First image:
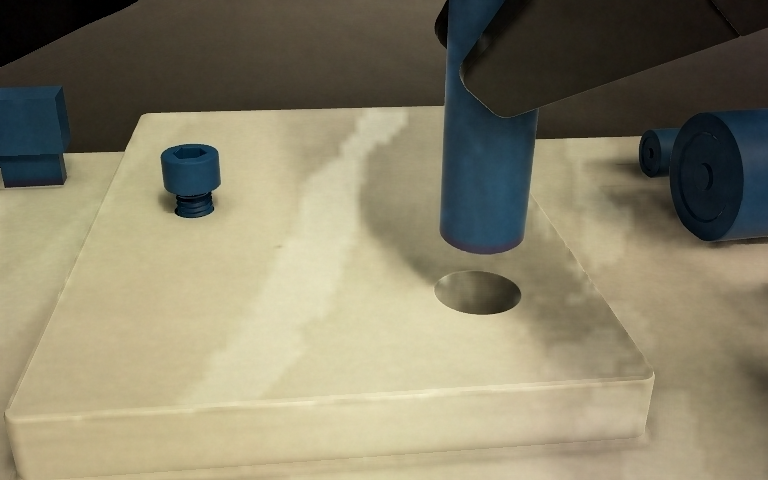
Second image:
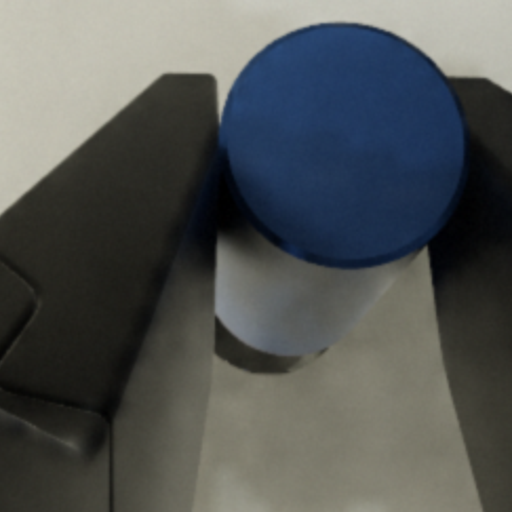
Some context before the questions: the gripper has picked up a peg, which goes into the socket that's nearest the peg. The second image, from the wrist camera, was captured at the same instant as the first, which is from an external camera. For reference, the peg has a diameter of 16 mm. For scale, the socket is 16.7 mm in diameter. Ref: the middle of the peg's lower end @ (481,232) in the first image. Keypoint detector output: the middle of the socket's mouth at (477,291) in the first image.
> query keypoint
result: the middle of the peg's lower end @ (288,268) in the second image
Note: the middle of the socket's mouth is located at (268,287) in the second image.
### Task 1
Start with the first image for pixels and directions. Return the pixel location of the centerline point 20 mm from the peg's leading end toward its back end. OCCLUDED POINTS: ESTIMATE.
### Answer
(489,136)
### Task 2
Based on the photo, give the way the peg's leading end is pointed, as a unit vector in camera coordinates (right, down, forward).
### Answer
[0.00, 0.83, 0.55]
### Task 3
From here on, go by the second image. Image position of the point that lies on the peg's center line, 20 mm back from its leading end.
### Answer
(306,227)
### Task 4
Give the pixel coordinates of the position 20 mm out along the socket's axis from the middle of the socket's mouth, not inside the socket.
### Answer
(306,260)
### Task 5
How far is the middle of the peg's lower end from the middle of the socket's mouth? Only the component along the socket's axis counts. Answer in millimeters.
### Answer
13.1 mm
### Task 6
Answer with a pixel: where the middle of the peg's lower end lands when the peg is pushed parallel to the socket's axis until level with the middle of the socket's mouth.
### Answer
(264,286)
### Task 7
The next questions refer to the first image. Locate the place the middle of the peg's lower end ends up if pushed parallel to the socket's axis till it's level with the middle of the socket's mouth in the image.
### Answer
(477,292)
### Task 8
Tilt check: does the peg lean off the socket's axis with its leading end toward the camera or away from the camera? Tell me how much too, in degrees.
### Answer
6.6° away
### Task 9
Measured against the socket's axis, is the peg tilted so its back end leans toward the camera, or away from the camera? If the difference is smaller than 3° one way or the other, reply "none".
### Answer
Toward
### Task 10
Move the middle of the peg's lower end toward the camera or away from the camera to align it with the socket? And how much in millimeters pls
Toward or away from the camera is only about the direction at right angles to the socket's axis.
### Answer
0.4 mm away
